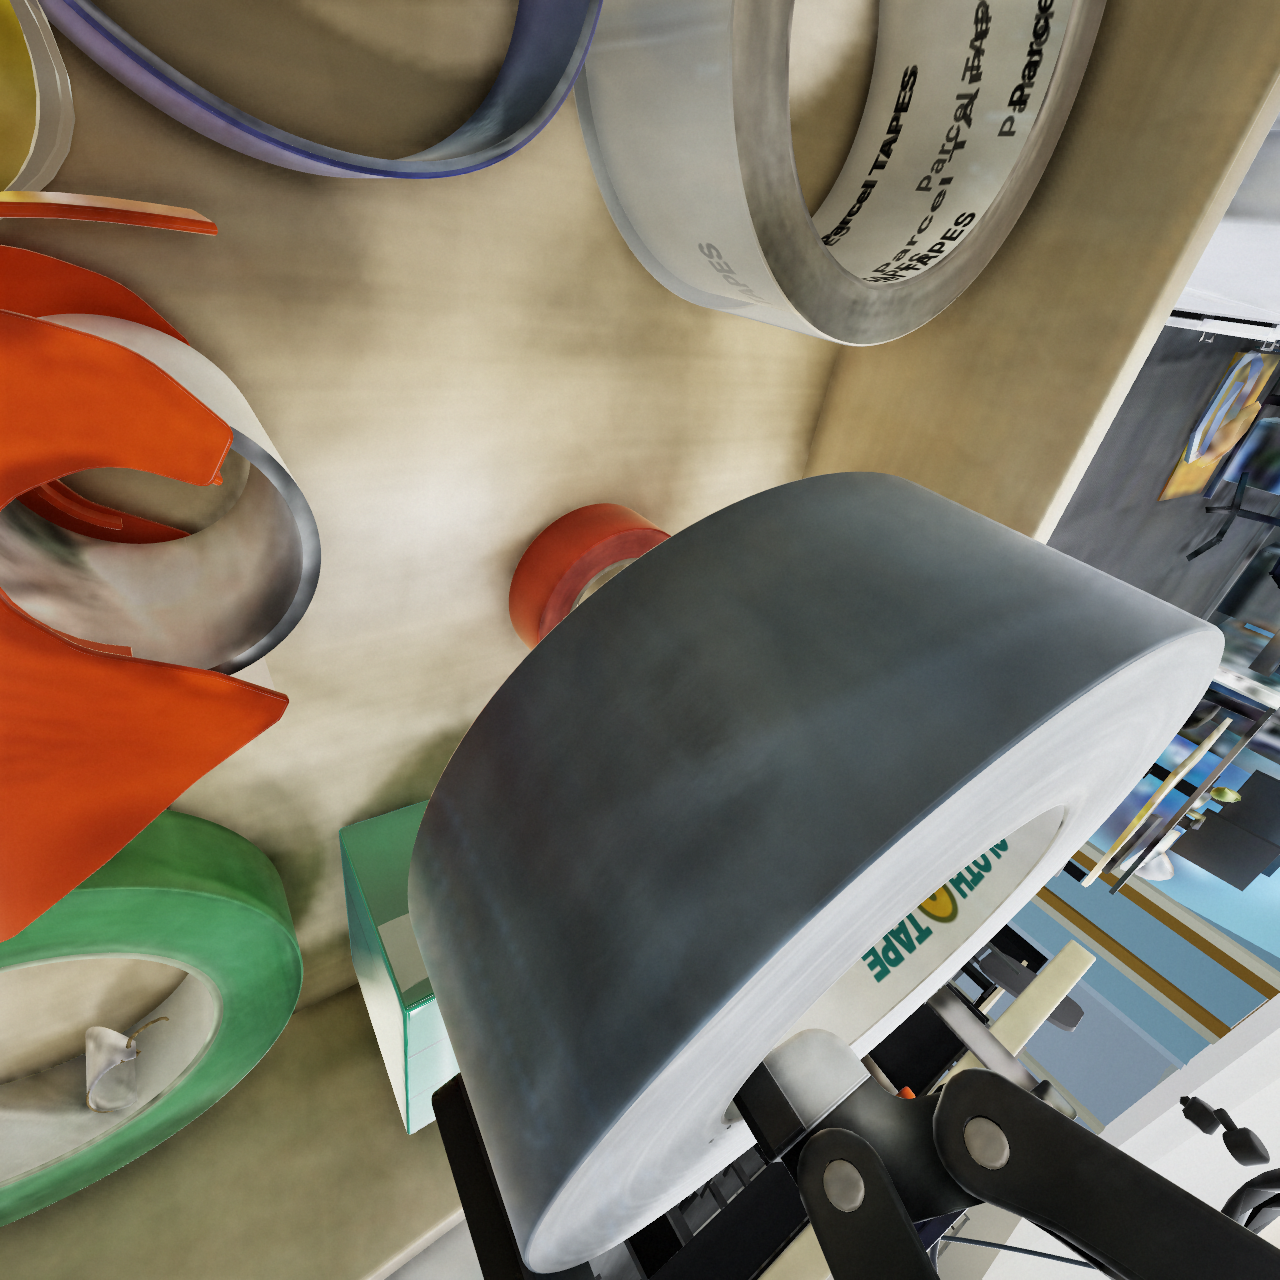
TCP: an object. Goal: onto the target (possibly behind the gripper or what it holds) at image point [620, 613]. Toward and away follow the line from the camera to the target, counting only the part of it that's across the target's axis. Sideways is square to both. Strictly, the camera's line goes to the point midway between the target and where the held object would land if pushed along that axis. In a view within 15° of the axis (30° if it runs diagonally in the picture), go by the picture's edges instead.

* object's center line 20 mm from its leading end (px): [793, 843]
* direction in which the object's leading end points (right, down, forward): [-0.52, -0.56, 0.65]
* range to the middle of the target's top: 18.1 cm
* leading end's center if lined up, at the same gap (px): [770, 743]
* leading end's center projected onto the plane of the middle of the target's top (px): [588, 634]
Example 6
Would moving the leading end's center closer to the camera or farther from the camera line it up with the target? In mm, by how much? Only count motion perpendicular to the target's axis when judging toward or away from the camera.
4 mm farther
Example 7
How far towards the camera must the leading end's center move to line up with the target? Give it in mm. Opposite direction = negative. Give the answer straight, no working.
-4
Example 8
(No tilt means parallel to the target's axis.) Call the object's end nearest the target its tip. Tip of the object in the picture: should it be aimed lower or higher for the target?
lower
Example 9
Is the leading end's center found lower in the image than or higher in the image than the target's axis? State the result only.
lower
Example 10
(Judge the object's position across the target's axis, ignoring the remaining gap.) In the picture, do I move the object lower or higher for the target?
Move it higher in the picture.
